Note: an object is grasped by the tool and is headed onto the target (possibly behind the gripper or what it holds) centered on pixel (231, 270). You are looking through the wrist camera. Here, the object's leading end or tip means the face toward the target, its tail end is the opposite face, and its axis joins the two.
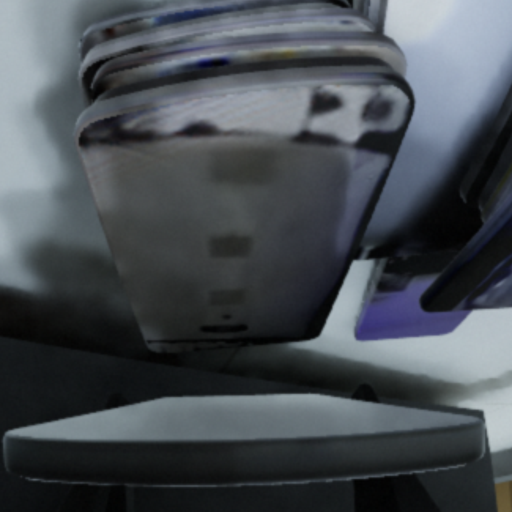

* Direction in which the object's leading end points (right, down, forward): [-0.03, -1.00, 0.08]
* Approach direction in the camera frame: [-0.05, -0.93, 0.37]

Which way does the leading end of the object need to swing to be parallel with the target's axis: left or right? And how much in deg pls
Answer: Left, 1.0 deg

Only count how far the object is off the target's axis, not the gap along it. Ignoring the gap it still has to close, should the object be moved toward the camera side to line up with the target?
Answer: Yes

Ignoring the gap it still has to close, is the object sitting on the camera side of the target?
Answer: No

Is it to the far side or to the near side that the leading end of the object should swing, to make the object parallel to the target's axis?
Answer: Far side

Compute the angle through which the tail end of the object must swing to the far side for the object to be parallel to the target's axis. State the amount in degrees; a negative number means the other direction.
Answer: -17.1
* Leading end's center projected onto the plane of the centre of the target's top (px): (236, 302)
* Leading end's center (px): (240, 404)
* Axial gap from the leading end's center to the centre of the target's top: 36.4 mm
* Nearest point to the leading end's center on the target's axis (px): (235, 385)
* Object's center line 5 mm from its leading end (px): (241, 419)
